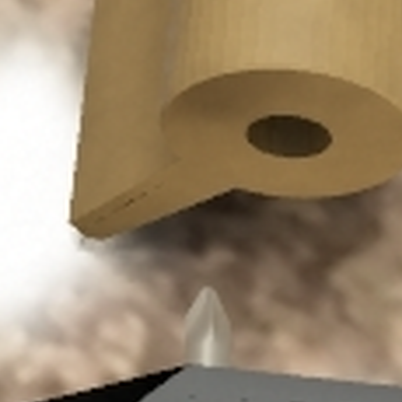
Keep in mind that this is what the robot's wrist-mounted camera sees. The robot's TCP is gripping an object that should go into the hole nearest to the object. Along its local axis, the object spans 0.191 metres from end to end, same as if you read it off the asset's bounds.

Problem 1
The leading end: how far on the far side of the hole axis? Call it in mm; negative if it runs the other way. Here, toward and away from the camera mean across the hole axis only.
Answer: -5.7
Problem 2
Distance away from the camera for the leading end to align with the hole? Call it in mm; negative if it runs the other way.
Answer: 5.7
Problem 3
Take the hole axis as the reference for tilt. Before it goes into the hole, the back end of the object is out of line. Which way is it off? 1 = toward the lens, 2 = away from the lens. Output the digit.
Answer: 1
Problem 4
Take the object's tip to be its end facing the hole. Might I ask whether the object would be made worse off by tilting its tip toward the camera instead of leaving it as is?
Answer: No
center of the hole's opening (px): (289, 137)
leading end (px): (209, 289)
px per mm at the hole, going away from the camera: 4.1
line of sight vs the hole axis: 61°
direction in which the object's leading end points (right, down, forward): [-0.03, -0.79, 0.61]
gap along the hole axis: 23.7 mm
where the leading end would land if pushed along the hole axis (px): (226, 106)
